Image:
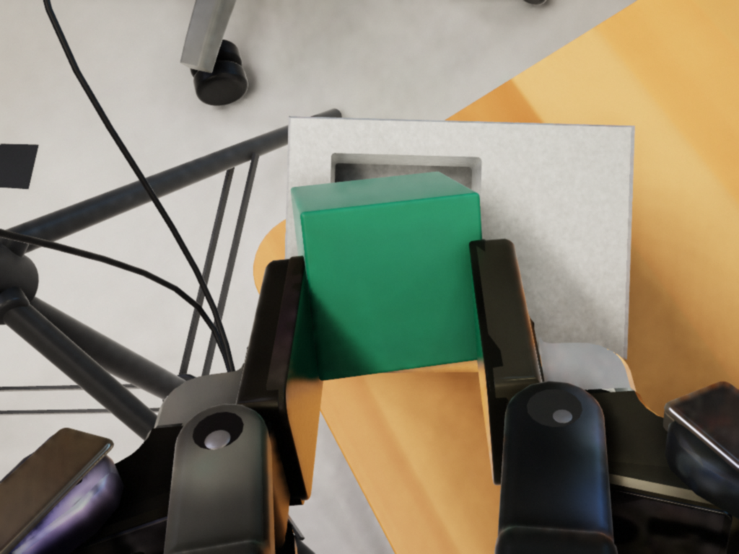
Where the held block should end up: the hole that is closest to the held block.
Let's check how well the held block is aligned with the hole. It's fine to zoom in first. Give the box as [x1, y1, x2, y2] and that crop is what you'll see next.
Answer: [190, 60, 550, 420]
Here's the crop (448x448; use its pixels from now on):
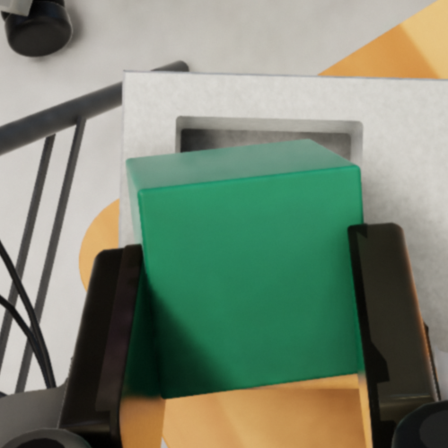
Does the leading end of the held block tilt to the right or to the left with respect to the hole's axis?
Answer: left
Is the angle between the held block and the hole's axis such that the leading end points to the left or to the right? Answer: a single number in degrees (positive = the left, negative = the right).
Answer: 8
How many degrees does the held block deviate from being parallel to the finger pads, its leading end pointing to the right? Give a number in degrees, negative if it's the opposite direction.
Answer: -12
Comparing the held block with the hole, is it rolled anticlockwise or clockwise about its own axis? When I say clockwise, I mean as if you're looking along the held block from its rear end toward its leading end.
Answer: anticlockwise
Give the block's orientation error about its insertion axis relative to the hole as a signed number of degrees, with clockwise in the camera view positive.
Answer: -8°
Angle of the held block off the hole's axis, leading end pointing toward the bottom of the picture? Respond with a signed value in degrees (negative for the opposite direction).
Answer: -13
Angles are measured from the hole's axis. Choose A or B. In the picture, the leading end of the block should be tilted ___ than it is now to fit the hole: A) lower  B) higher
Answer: A
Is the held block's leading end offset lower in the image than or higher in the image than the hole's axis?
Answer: lower
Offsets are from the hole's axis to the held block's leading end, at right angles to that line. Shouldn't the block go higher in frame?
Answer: Yes
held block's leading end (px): [227, 237]
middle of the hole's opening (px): [267, 210]
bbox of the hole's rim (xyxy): [170, 115, 364, 305]
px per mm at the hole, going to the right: 6.1
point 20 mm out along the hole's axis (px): [271, 204]
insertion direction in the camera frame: [0.01, -0.02, 1.00]
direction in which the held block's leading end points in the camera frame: [-0.14, -0.24, 0.96]
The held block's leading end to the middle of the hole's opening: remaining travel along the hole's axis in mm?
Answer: Unclear when looking along the axis: about 0 to 14 mm. A side view would settle it.
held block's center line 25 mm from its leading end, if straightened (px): [226, 235]
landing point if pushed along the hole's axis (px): [227, 238]
